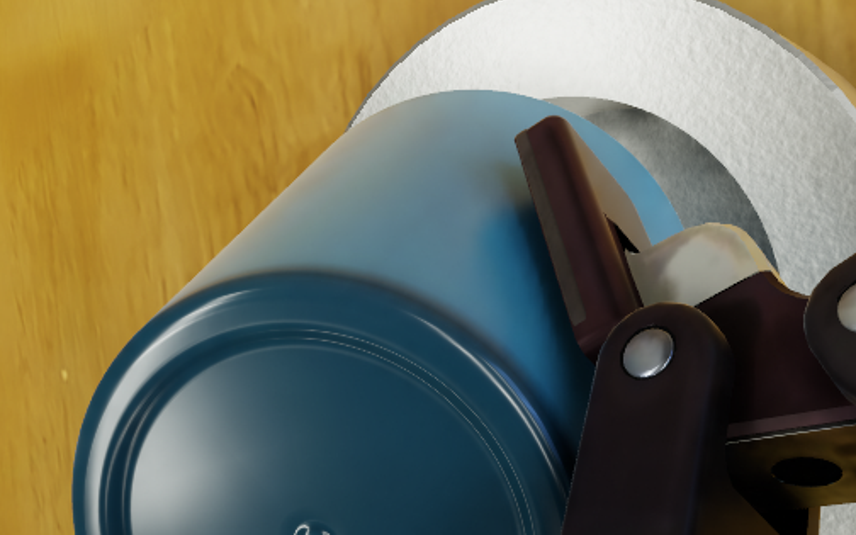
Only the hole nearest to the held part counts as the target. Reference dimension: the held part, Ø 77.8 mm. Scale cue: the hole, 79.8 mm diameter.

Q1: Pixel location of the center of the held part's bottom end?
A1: (476, 307)
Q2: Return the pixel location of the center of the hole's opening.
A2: (564, 310)
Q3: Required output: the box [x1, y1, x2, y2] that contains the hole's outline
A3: [386, 96, 785, 526]
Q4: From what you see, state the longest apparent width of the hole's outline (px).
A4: 435 px
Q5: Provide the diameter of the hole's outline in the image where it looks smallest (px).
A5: 393 px
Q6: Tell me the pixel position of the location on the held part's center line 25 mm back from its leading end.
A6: (445, 353)
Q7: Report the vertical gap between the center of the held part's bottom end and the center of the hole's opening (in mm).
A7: 15 mm
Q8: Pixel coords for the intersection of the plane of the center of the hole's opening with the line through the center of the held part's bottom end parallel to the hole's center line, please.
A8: (515, 299)
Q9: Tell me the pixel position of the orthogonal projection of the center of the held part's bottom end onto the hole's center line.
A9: (528, 319)
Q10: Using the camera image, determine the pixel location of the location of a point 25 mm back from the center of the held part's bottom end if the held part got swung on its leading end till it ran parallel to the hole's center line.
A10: (399, 323)
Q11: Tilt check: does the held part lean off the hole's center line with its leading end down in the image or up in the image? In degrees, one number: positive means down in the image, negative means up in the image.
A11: -14
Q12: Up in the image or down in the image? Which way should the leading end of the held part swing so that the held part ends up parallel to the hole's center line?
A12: Down
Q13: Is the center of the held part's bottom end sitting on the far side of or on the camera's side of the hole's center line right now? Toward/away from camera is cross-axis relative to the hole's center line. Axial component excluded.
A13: Far side
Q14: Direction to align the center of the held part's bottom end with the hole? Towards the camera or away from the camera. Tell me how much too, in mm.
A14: Towards, 10 mm
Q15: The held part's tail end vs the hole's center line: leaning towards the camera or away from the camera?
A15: Towards
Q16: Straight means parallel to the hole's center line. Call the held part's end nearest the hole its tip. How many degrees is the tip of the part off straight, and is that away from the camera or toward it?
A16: 15°, away from the camera
